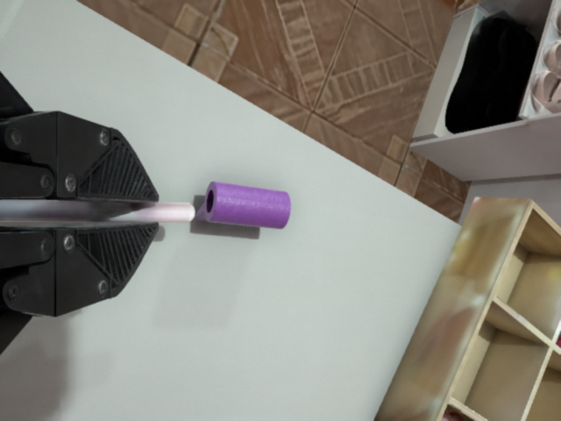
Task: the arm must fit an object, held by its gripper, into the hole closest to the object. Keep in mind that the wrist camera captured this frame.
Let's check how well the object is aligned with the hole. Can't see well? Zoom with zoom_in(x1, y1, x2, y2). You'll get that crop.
zoom_in(120, 140, 260, 280)
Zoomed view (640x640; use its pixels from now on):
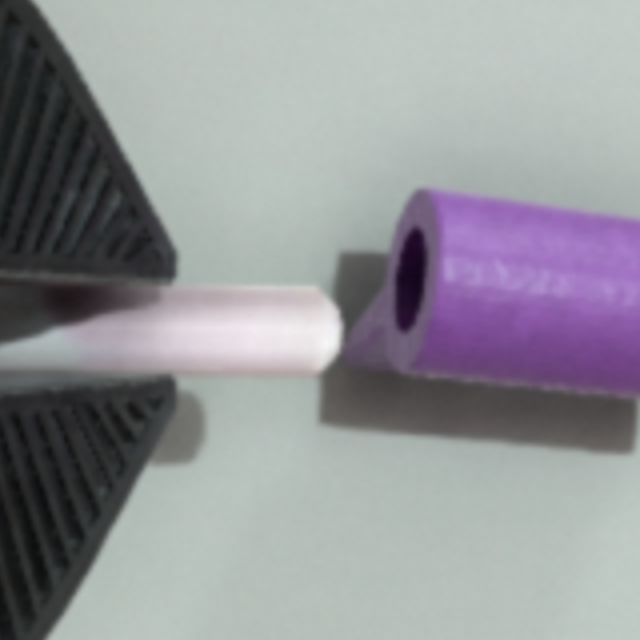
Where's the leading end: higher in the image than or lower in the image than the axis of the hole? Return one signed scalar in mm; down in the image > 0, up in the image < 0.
6
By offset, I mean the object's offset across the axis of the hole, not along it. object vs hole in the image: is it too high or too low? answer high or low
low
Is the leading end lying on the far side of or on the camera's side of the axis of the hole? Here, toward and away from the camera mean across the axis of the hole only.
camera's side
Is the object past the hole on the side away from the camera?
No
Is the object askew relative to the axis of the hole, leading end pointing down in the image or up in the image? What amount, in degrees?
5.6 deg up
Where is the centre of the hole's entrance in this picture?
x=410, y=280
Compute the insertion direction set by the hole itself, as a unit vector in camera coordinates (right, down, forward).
[0.90, 0.11, 0.42]
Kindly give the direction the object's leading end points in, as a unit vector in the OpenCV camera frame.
[0.90, 0.01, 0.43]
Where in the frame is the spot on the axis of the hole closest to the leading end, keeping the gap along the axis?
x=297, y=266
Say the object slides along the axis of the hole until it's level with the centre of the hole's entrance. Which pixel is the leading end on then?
x=456, y=345
